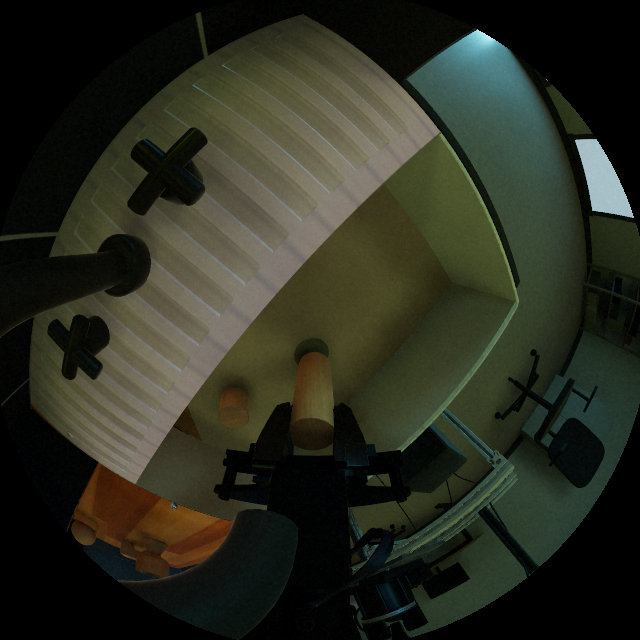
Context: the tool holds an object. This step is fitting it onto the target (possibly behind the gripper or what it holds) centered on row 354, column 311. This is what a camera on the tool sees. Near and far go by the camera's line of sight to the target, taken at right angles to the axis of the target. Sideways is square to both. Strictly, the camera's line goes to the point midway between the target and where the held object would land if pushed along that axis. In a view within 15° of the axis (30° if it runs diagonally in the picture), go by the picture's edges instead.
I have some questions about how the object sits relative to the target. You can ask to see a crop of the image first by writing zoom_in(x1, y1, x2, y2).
zoom_in(290, 300, 420, 430)
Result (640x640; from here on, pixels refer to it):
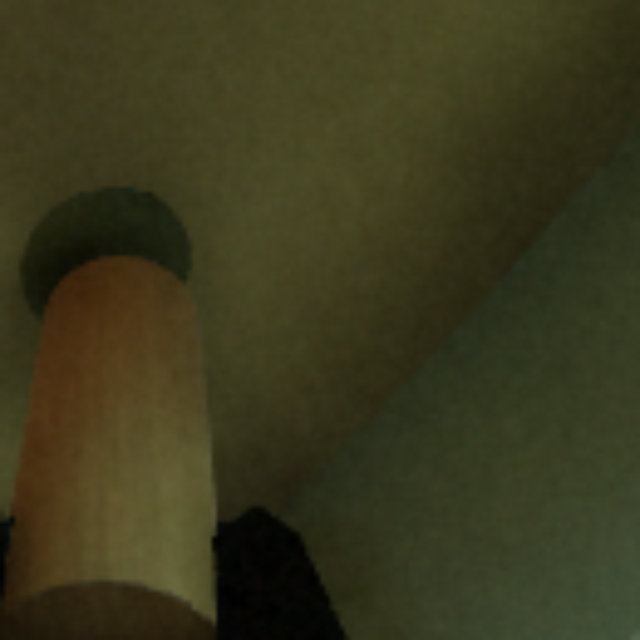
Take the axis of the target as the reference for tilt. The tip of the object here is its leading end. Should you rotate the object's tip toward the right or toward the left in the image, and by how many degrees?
Toward the left, 13.2°
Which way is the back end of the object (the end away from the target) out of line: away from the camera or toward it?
Toward it
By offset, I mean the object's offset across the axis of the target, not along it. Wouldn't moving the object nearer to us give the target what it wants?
Yes
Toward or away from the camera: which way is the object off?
Away from the camera
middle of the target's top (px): [107, 268]
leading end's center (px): [121, 324]
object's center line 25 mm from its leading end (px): [118, 395]
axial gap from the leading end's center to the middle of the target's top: 10.8 mm
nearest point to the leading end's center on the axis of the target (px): [121, 294]
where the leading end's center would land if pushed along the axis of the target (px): [107, 298]
